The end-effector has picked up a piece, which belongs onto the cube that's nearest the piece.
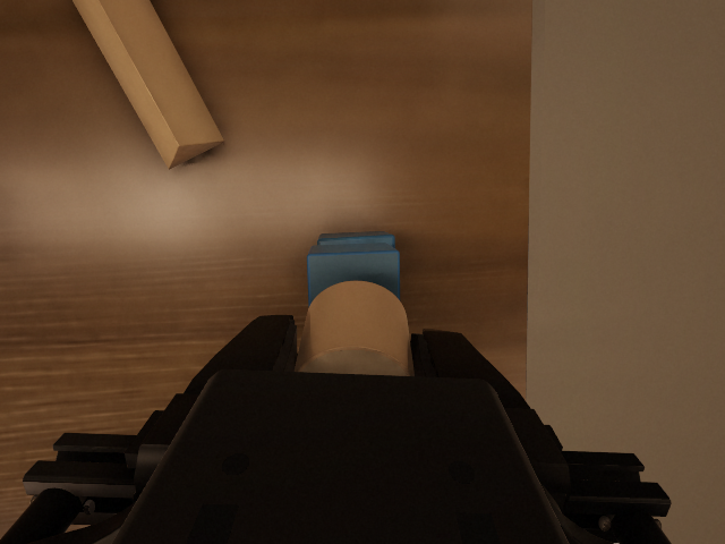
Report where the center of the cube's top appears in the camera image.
[354, 296]
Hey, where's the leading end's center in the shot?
[356, 323]
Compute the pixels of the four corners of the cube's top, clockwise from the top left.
[305, 253], [400, 249], [401, 338], [309, 343]
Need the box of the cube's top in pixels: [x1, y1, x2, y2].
[305, 249, 401, 343]
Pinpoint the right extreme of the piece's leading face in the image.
[407, 324]
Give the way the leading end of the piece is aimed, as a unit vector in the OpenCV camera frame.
[0.01, -0.48, 0.88]
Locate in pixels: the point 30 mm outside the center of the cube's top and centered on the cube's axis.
[362, 324]
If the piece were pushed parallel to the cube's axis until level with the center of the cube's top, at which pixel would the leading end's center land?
[354, 315]
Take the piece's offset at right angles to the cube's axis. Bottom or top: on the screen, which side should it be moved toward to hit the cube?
top
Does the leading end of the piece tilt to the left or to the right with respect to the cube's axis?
Right
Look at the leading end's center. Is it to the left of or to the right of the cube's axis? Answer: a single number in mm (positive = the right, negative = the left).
0.0
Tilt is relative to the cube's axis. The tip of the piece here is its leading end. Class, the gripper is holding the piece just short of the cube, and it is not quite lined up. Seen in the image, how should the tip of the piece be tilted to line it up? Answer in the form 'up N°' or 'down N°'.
down 20°
